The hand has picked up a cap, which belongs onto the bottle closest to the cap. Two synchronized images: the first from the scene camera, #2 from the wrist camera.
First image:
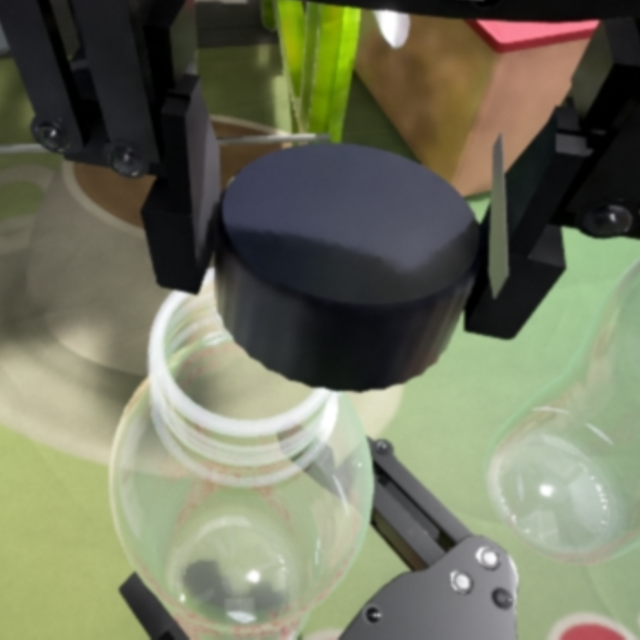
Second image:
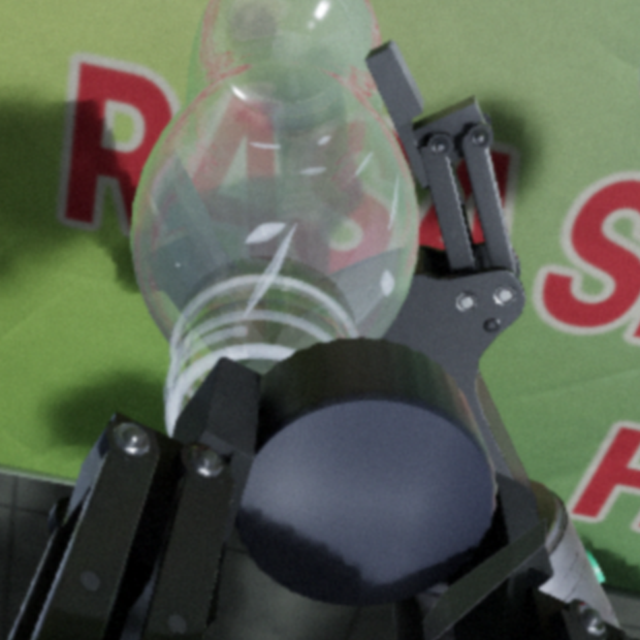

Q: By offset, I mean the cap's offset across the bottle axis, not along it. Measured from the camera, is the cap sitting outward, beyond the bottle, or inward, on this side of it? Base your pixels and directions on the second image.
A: Inward
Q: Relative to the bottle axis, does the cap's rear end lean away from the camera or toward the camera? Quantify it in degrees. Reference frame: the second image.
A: Toward, 8°
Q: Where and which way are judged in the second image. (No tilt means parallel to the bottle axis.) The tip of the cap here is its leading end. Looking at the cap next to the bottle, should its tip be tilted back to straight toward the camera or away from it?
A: Its tip should be tilted back toward the camera.
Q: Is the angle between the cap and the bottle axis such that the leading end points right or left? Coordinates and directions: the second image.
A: Left
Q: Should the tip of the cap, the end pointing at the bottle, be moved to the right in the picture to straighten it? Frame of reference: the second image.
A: Yes
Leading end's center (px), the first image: [331, 292]
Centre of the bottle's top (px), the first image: [244, 337]
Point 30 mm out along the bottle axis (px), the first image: [247, 224]
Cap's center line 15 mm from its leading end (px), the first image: [345, 225]
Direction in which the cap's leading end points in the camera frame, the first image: [-0.01, 0.76, 0.65]
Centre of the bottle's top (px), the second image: [258, 426]
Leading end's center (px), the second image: [351, 444]
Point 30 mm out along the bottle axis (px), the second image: [246, 559]
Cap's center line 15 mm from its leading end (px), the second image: [362, 498]
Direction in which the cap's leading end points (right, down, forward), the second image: [0.00, -0.45, 0.89]
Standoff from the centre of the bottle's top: 5.3 mm
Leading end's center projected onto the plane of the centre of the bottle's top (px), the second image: [351, 423]
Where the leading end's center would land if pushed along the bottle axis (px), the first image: [328, 309]
